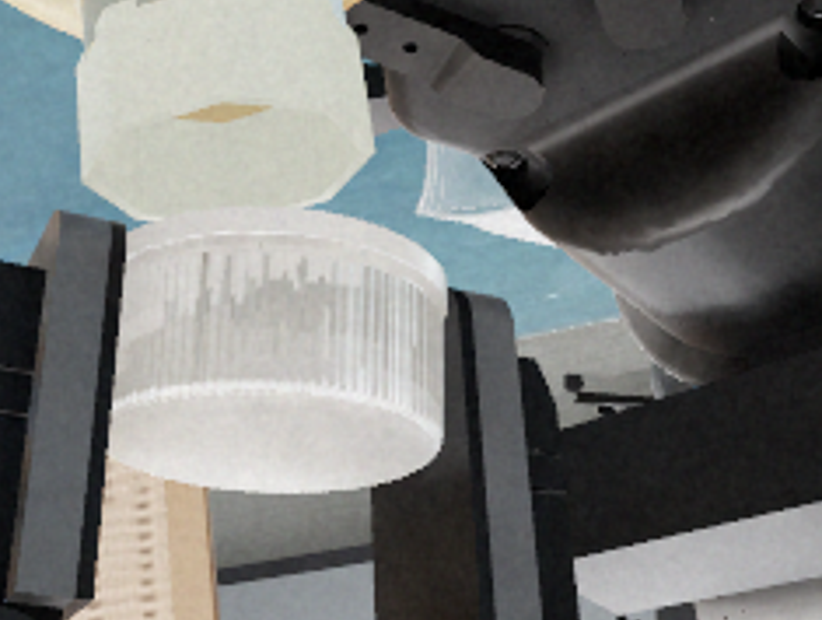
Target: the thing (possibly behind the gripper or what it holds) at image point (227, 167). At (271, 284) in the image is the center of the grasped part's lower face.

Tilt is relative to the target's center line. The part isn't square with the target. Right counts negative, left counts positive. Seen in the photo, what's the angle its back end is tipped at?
8°
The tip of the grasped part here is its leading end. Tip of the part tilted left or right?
Right
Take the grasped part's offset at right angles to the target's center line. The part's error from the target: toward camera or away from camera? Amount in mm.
Away from camera, 4.9 mm.
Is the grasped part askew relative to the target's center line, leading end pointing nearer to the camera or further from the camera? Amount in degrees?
further, 3°
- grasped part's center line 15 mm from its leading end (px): (265, 420)
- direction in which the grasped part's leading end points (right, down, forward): [0.05, -0.88, 0.47]
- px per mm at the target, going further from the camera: 4.2
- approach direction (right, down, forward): [-0.10, -0.90, 0.42]
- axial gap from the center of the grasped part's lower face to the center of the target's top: 11.8 mm
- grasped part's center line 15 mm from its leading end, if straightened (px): (286, 422)
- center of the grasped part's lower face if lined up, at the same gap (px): (237, 270)
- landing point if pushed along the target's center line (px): (259, 184)
